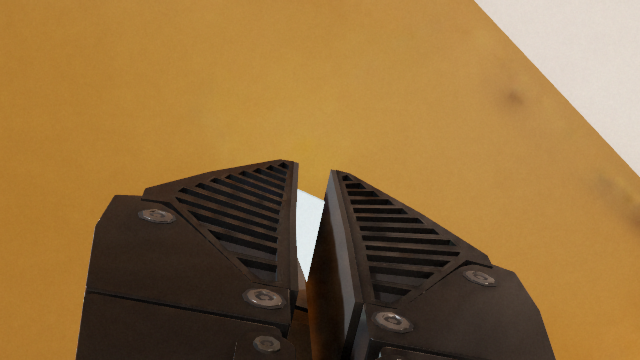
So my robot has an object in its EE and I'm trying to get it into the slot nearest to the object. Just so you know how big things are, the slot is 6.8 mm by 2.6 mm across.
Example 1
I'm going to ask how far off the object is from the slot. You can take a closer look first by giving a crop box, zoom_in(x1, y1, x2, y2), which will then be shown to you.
zoom_in(250, 160, 430, 340)
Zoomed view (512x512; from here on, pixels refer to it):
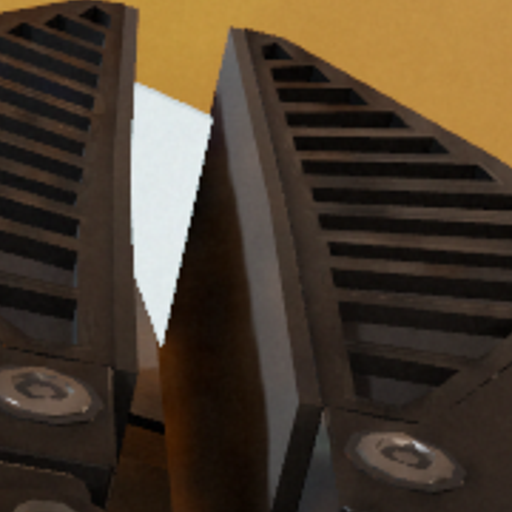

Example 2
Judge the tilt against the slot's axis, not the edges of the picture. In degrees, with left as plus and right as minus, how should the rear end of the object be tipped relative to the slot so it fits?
-22.7°

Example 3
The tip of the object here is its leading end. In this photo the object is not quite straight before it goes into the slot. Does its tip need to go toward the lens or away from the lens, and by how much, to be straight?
Toward the lens, 4.5°

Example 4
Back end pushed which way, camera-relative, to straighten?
Away from the camera.

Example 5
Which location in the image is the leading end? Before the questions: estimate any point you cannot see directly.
(167, 357)

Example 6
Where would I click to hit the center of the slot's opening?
(141, 422)

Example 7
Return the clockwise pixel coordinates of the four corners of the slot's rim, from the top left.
(101, 404), (181, 427), (182, 440), (100, 416)

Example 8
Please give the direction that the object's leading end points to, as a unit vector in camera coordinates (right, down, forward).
[0.09, 0.97, 0.22]

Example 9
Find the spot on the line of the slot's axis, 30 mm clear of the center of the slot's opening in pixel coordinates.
(260, 70)

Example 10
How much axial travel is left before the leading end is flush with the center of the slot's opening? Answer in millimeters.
5.8 mm

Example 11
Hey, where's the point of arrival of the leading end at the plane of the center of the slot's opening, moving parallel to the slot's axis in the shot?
(144, 423)
